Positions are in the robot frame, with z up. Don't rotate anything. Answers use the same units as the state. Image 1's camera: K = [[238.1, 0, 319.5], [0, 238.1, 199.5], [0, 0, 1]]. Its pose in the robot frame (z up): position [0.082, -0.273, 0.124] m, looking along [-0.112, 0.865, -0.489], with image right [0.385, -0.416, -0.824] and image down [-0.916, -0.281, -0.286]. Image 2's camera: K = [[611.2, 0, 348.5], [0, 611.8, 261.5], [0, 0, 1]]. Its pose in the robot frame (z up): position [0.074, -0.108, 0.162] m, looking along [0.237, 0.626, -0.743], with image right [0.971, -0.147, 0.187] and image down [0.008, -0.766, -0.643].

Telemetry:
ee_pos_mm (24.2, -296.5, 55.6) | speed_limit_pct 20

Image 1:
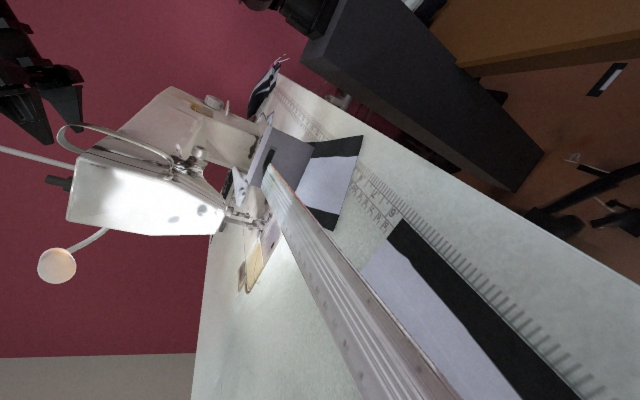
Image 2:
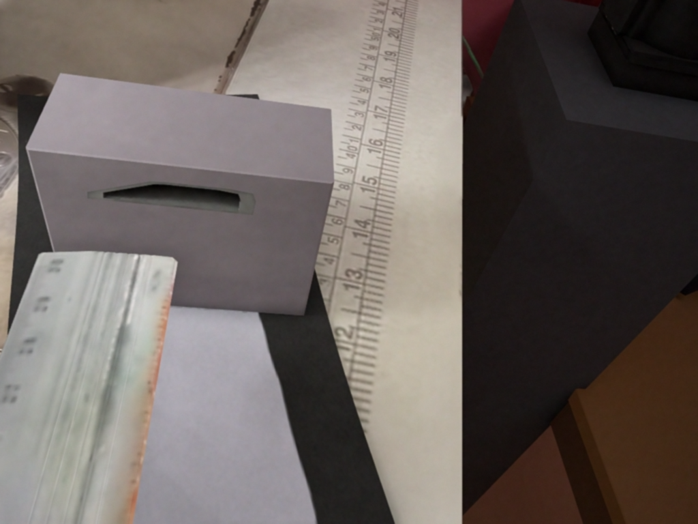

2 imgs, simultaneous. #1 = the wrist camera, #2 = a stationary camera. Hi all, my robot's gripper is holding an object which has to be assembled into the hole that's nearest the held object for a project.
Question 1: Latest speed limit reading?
20%

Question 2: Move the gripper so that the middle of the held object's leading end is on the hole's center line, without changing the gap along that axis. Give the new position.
(34.2, -297.6, 52.5)

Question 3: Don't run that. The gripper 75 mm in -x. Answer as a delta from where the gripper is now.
(-75.0, 0.0, 0.0)
